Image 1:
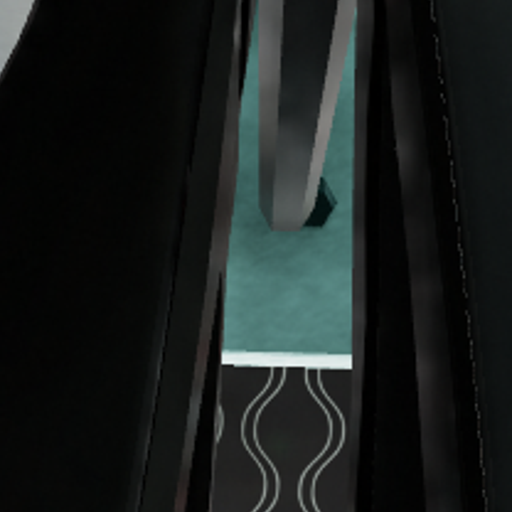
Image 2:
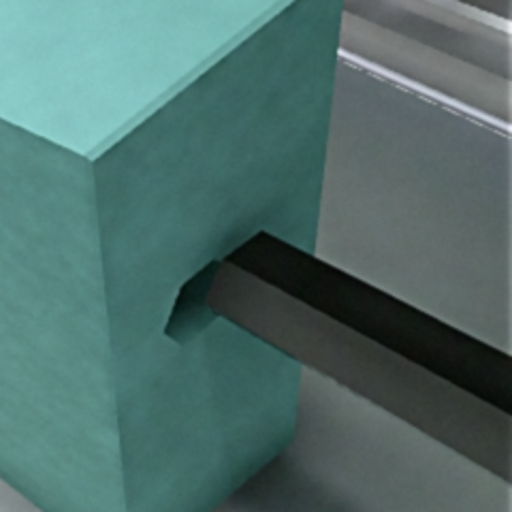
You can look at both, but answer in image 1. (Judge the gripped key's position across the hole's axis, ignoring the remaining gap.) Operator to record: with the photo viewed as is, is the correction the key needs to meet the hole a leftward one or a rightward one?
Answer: Rightward
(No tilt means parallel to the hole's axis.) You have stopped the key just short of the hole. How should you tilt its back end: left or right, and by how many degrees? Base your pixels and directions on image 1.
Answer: Left, 3°
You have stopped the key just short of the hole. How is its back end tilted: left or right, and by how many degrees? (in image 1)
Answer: Right, 3°
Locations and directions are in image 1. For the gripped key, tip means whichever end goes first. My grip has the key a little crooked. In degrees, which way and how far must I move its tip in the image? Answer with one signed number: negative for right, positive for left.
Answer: -3°
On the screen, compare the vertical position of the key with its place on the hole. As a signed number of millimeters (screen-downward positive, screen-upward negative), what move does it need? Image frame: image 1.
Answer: -1.1 mm
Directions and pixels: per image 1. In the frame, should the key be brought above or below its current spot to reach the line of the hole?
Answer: Above
